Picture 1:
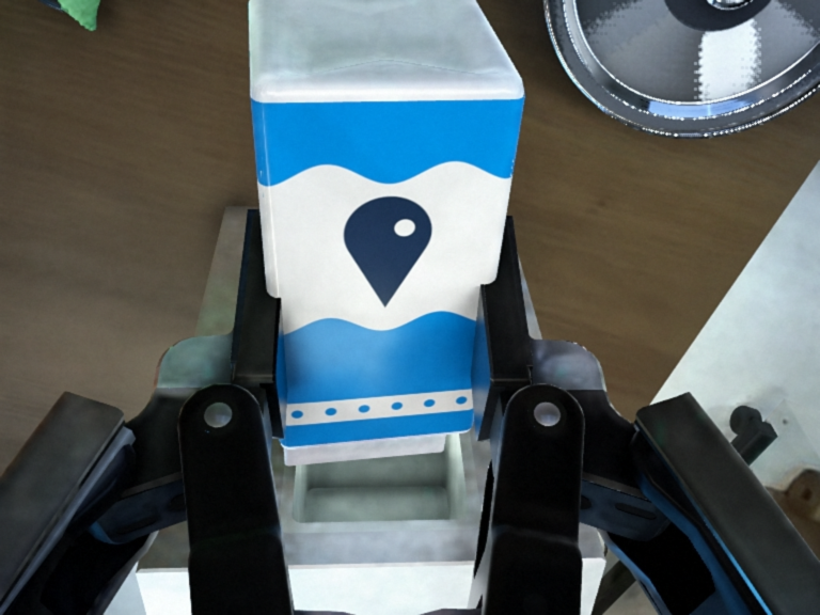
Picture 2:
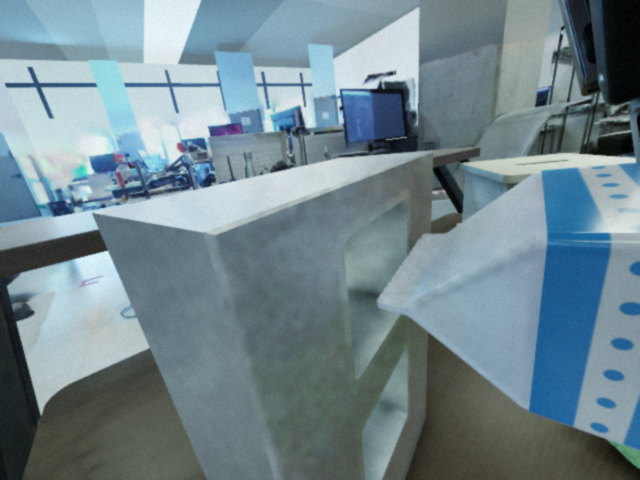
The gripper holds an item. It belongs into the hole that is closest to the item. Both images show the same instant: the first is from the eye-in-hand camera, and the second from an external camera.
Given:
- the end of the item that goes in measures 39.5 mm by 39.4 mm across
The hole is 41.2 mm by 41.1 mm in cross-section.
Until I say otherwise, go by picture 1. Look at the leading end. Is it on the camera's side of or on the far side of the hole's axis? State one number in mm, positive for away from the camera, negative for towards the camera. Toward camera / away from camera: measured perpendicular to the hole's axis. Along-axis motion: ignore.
-4.6
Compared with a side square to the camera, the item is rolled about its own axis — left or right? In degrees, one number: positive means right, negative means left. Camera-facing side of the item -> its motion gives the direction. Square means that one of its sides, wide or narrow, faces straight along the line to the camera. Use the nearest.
+7
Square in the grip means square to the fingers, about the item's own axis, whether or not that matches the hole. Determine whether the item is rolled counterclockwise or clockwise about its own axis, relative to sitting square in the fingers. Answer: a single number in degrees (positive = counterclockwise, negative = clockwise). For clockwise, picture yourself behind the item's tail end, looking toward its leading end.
+6
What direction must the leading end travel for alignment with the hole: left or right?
Right
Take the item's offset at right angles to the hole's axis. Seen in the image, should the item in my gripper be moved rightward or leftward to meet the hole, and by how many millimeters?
Rightward, 3.6 mm
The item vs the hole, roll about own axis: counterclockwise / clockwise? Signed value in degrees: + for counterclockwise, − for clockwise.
+6
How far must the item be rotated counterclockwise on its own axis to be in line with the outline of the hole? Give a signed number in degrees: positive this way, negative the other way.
-6
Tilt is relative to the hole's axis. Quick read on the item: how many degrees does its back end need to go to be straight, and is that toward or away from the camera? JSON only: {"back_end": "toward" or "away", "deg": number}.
{"back_end": "away", "deg": 4}
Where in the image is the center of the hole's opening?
[379, 454]
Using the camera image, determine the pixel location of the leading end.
[365, 456]
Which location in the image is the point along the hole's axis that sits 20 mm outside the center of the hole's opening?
[380, 395]
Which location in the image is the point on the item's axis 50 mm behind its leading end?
[368, 298]
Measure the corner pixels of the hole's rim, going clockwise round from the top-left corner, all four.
[300, 398], [453, 396], [471, 519], [291, 523]
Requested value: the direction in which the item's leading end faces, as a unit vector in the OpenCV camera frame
[-0.05, 0.75, 0.66]
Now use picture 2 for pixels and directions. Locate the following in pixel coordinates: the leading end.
[402, 264]
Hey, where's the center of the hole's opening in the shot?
[384, 281]
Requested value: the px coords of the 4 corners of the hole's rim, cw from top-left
[342, 241], [407, 197], [407, 303], [356, 383]
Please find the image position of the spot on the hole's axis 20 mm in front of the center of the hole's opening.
[458, 297]
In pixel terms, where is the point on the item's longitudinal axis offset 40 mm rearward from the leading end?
[599, 286]
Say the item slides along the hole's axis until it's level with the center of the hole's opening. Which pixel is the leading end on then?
[388, 262]
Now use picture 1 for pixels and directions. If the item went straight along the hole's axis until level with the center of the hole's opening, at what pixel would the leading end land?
[365, 468]
